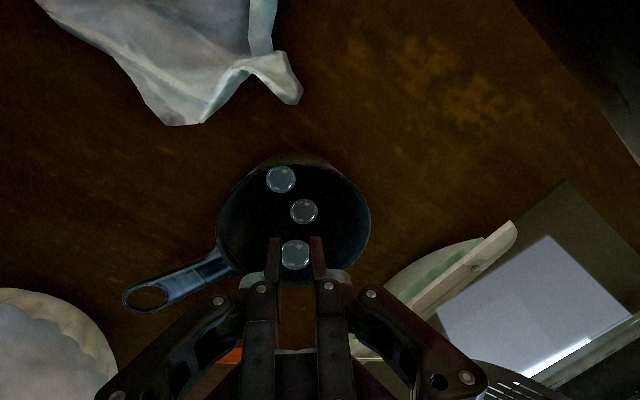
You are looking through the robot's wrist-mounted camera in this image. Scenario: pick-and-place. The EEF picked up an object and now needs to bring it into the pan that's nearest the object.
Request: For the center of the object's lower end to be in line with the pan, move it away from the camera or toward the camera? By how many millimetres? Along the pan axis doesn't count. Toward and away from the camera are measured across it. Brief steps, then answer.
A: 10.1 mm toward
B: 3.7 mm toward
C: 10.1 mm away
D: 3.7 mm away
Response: Leading end at [295, 251], pan at [293, 231]
Gap along the axis ≈ 6.0 mm
Pushed straight in, it lands at [295, 245]
Its miss has a component of 14.0 px away from the camera
Scale that way ≈ 1.39 px/mm
Offset = 14.0 / 1.39 = 10.1 mm
Answer: A
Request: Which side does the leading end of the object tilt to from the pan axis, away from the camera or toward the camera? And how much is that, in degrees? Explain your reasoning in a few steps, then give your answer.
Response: If it were straight, the object would be seen about 38° from end-on
It's seen about 36° from end-on
Its tail end leans 38 - 36 = 2° toward the camera, so its leading end points away from the camera
Answer: 2 deg away
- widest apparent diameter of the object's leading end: 31 px
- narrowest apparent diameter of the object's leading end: 25 px
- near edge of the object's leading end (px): [295, 238]
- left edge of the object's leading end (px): [279, 251]
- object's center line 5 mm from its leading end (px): [295, 256]
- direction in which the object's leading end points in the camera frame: [-0.07, -0.46, 0.88]
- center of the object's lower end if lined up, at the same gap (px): [293, 237]
